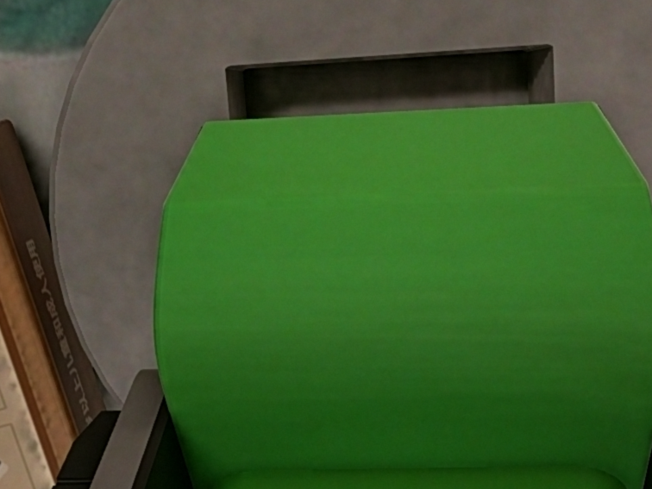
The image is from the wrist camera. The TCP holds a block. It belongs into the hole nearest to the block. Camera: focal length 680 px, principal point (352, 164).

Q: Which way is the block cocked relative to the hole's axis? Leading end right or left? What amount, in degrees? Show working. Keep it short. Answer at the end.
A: Leading end at (403, 267)
30 mm back along its center line: (409, 401)
If it were straight, that would be at (418, 325)
The difference has a component of 7.0 px left
At about 7.18 px/mm, that's 7.0 / 7.18 = 1.0 mm
Its back end leans asin(1.0 / 30) = 2° that way, so its leading end points right
Answer: 2° right

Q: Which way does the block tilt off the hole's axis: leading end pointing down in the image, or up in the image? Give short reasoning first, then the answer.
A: Leading end at (403, 267)
30 mm back along its center line: (409, 401)
If it were straight, that would be at (418, 325)
The difference has a component of 83.0 px down in the image
At about 6.9 px/mm, that's 83.0 / 6.9 = 12.0 mm
Its back end leans asin(12.0 / 30) = 24° that way, so its leading end points up in the image
Answer: Up

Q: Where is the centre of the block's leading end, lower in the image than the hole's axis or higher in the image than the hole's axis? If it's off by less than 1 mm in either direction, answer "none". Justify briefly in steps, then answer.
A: Leading end at (403, 267), hole at (398, 217)
Gap along the axis ≈ 15.3 mm
Pushed straight in, it lands at (398, 247)
Its miss has a component of 30.2 px down in the image
Scale that way ≈ 4.86 px/mm
Offset = 30.2 / 4.86 = 6.2 mm
Answer: Lower

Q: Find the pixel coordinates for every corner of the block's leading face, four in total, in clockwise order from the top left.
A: (202, 120), (597, 100), (565, 385), (258, 392)

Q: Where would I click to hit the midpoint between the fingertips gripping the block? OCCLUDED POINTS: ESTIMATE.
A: (410, 413)

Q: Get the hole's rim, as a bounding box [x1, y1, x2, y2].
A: [224, 43, 563, 381]

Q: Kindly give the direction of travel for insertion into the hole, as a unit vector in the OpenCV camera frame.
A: [0.01, -0.11, 0.99]

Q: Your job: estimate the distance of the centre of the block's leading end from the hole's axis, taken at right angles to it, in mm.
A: 6.2
